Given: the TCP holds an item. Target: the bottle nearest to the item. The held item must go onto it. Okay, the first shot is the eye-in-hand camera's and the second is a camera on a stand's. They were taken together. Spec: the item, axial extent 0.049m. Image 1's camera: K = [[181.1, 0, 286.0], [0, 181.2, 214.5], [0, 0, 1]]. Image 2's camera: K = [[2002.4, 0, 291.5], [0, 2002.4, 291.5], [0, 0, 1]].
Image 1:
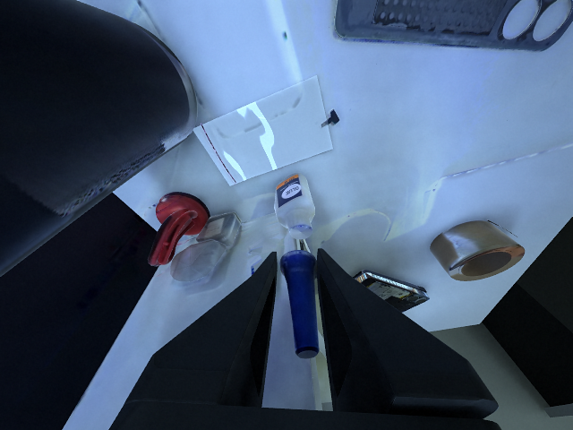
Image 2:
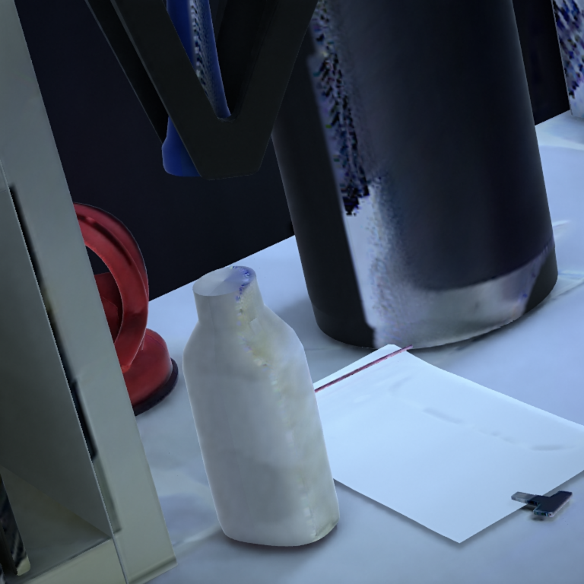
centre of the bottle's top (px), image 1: (301, 232)
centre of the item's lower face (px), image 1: (298, 261)
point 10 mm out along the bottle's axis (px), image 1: (302, 241)
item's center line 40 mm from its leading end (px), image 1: (305, 331)
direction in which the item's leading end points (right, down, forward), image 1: [-0.03, -0.55, 0.84]
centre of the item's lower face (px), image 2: (206, 163)
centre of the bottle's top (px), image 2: (224, 280)
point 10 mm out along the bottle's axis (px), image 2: (214, 244)
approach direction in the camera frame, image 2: [0.22, 0.90, 0.37]
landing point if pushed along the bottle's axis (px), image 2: (233, 269)
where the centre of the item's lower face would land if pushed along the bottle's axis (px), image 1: (294, 228)

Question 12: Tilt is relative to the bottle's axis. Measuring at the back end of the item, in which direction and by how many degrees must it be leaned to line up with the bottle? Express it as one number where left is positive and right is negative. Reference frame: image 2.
+6°

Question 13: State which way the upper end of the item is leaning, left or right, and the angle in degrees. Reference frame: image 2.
Right, 6 degrees

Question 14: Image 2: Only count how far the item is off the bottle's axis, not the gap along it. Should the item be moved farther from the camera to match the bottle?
No

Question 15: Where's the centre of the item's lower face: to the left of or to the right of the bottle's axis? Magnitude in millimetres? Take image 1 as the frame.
left, 5 mm
